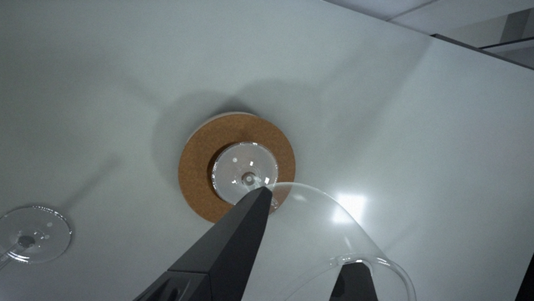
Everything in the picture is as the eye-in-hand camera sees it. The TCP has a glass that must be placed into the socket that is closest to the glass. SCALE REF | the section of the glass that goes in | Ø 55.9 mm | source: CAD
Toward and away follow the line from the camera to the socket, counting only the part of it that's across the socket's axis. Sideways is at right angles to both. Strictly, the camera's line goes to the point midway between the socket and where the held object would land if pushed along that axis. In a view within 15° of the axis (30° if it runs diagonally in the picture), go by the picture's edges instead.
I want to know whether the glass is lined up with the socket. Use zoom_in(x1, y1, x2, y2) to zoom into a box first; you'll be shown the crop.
zoom_in(100, 31, 370, 301)
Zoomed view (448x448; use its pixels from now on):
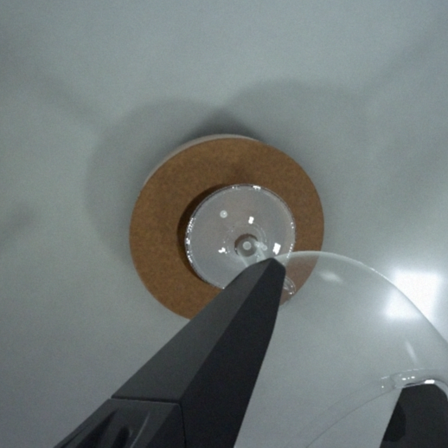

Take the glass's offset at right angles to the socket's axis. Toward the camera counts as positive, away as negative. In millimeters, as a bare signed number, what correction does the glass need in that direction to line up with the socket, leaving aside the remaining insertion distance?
-3

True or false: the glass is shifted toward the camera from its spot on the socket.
True

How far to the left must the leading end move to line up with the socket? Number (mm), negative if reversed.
4

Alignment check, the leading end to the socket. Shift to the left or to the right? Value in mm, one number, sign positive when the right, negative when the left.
-4
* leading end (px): (242,238)
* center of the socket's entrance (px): (233,236)
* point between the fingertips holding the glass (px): (347,329)
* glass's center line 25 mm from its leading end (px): (252,256)
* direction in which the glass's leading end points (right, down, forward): [-0.26, -0.22, 0.94]
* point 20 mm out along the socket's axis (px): (239,249)
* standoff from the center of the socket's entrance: 16 mm
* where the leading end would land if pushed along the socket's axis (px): (237,228)
